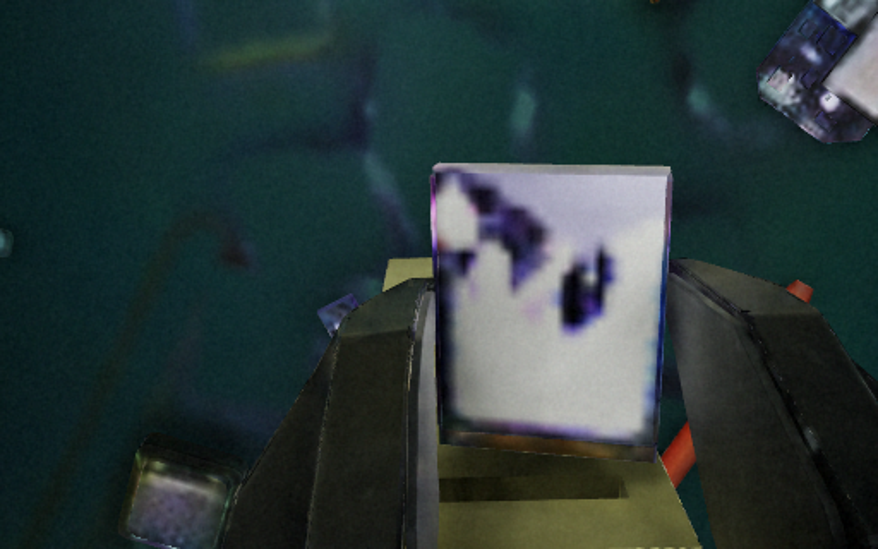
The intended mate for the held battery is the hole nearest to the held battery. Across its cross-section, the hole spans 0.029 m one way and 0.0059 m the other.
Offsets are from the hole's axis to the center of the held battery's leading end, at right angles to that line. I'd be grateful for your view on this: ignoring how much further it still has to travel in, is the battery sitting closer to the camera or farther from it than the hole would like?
closer
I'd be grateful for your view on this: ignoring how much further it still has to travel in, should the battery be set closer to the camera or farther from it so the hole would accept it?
farther
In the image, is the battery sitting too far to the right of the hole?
Yes
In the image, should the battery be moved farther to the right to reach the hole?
No
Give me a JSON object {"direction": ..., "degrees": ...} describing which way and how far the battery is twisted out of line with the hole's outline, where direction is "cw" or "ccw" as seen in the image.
{"direction": "cw", "degrees": 12}
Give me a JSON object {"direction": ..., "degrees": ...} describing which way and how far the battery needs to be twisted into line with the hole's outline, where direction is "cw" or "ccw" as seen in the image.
{"direction": "ccw", "degrees": 12}
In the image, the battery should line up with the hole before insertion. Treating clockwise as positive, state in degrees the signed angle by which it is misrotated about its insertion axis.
+12°
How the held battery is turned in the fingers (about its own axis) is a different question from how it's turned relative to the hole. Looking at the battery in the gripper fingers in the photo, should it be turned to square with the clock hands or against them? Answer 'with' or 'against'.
against
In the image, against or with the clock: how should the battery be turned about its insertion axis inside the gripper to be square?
against the clock
